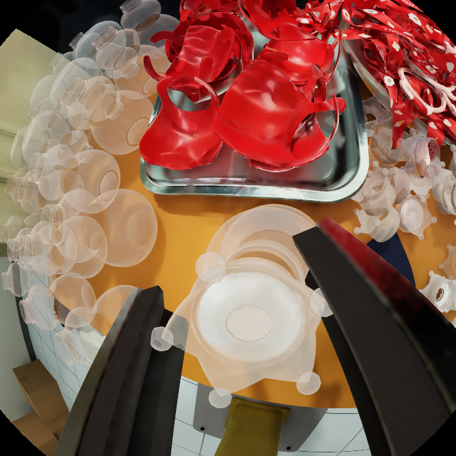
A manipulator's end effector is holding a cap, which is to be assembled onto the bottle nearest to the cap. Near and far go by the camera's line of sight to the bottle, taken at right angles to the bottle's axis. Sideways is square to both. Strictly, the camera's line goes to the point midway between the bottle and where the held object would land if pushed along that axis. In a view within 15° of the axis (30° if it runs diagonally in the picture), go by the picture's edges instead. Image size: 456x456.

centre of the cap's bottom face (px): (251, 305)
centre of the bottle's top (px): (256, 291)
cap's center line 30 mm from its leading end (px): (242, 353)
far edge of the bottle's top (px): (237, 327)
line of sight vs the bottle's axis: 18.2°
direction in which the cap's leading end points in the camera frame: [0.18, -0.06, 0.98]
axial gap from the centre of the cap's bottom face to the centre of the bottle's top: 4 mm
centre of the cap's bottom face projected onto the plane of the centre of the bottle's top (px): (253, 302)
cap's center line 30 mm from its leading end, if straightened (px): (230, 343)
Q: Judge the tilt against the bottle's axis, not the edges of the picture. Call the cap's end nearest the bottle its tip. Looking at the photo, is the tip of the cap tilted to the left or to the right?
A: To the left.
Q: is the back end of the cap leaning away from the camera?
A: yes
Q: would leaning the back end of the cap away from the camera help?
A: no
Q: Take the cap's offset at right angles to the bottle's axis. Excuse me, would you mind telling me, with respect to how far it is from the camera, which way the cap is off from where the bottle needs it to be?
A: Too far from the camera
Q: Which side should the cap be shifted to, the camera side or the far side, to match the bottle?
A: The camera side, 5 mm.
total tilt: 8.0°
